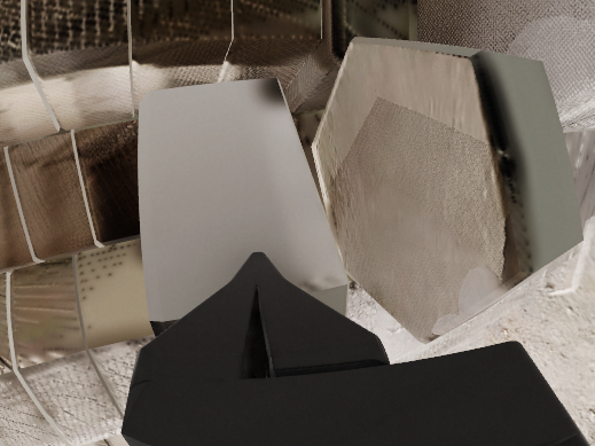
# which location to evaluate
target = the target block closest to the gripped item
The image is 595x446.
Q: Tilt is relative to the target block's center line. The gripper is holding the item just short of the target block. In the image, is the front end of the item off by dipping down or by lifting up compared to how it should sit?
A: down
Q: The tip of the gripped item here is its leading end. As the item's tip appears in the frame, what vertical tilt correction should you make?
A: Tip tilted up
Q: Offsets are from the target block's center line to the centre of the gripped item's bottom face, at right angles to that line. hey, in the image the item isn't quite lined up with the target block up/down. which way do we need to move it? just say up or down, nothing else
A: up
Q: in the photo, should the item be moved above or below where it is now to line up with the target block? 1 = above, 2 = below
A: 1
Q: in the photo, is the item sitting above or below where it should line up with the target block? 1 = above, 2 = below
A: 2
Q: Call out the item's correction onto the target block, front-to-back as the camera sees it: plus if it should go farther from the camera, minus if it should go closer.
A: -27.2 mm
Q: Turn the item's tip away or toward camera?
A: away
